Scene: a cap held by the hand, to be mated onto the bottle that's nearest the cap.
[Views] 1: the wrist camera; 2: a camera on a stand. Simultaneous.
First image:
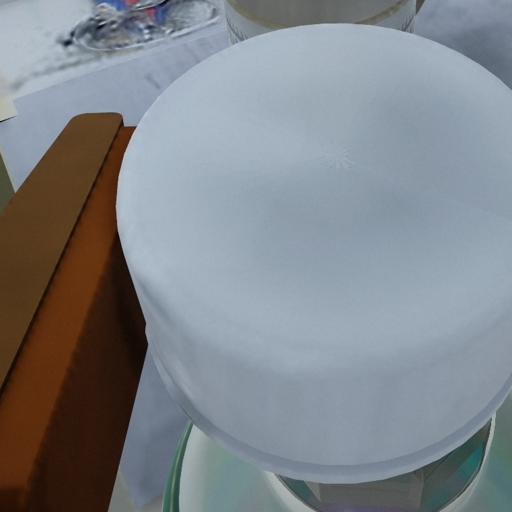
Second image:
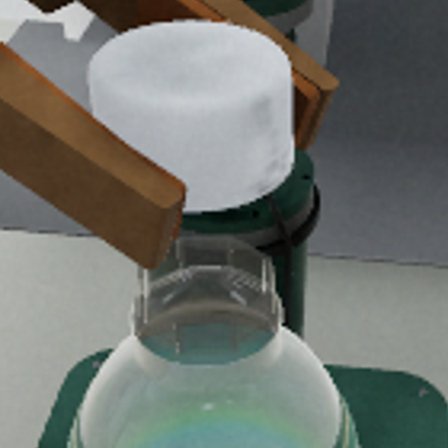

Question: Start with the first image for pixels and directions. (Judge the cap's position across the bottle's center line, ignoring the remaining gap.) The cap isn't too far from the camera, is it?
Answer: No, it isn't.
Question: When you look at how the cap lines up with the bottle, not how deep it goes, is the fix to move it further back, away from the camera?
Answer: Yes
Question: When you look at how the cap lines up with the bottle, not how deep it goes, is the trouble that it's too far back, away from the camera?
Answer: No
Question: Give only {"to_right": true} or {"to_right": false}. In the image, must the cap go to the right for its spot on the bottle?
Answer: {"to_right": true}
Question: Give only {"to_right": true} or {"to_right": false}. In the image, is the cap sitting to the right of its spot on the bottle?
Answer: {"to_right": false}
